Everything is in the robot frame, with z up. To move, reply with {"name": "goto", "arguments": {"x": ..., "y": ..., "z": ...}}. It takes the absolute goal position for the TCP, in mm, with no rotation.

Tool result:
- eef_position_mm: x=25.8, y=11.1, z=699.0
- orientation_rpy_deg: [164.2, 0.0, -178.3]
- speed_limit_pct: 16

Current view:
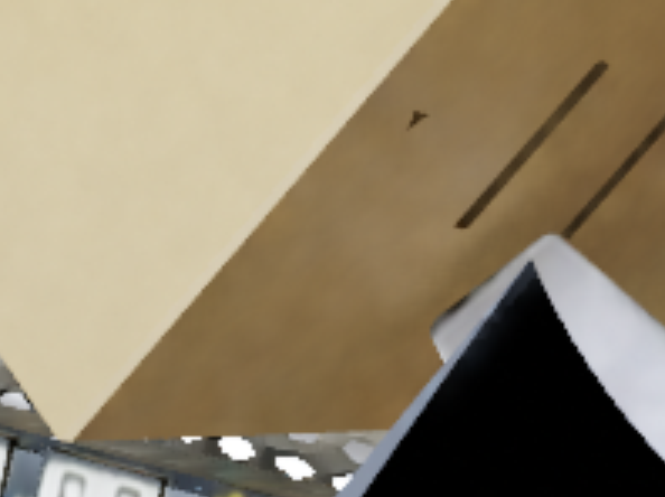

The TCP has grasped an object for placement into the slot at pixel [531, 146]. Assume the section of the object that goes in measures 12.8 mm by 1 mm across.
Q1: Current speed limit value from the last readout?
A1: 16%
